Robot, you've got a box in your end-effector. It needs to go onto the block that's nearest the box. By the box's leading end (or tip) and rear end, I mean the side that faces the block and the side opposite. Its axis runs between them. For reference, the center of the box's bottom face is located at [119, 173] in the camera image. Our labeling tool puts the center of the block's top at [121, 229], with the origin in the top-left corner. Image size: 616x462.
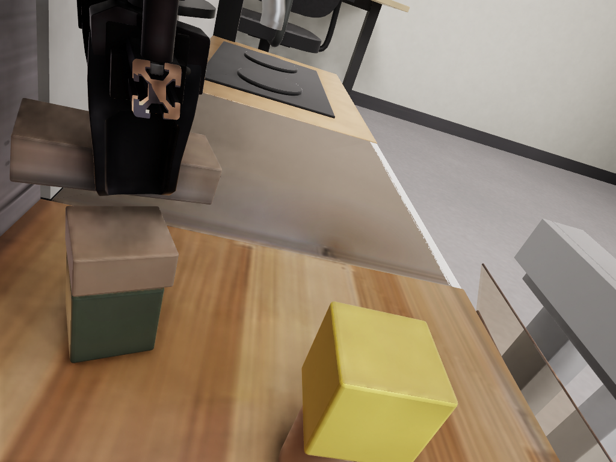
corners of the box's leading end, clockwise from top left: [20, 139], [196, 168], [211, 205], [9, 182]
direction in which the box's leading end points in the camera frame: [-0.37, 0.81, 0.47]
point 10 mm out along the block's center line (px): [124, 202]
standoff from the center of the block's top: 9.1 mm
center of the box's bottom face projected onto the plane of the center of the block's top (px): [117, 196]
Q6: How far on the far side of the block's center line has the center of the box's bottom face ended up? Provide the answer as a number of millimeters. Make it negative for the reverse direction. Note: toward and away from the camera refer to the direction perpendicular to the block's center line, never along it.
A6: 20.4
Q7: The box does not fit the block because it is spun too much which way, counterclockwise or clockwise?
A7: clockwise
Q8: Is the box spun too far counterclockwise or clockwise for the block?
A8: Clockwise
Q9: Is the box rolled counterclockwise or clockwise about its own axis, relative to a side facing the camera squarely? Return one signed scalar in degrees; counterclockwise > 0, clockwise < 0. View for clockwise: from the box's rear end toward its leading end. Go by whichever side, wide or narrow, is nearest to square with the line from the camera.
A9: 7
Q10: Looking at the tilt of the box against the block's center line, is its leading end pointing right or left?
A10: left
